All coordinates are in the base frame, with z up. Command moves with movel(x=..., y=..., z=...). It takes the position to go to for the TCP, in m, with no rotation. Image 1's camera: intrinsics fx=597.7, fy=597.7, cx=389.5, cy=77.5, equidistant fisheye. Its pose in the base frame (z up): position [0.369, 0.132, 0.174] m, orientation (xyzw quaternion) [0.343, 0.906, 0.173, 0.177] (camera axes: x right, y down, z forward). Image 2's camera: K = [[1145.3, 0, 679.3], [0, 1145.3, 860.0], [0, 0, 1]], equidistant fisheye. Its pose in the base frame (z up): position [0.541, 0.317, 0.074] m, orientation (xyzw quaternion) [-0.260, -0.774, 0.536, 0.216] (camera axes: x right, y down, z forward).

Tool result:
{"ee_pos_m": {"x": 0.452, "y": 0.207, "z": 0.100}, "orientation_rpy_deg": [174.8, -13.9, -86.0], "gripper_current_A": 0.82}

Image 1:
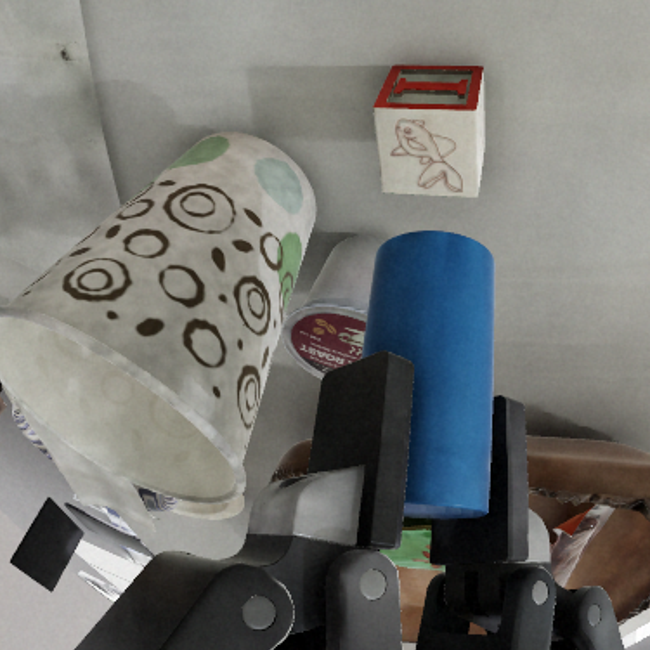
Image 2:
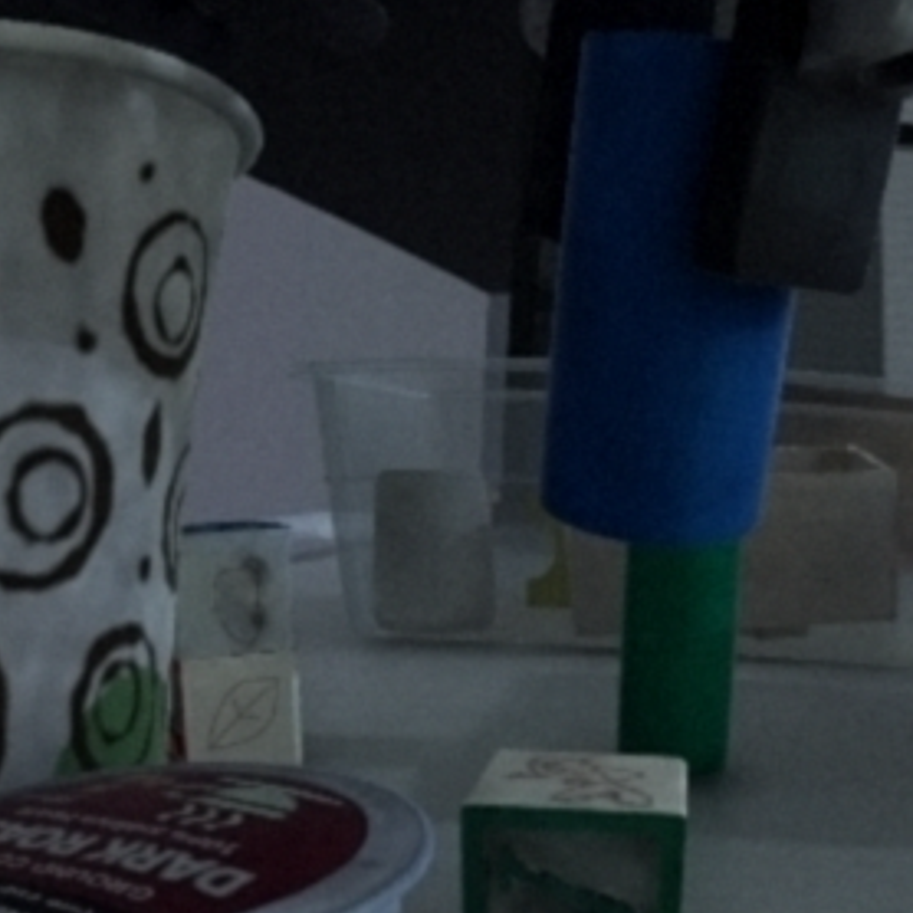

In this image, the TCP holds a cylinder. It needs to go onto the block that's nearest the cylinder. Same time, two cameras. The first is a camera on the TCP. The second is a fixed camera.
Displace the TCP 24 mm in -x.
movel(x=0.428, y=0.207, z=0.100)
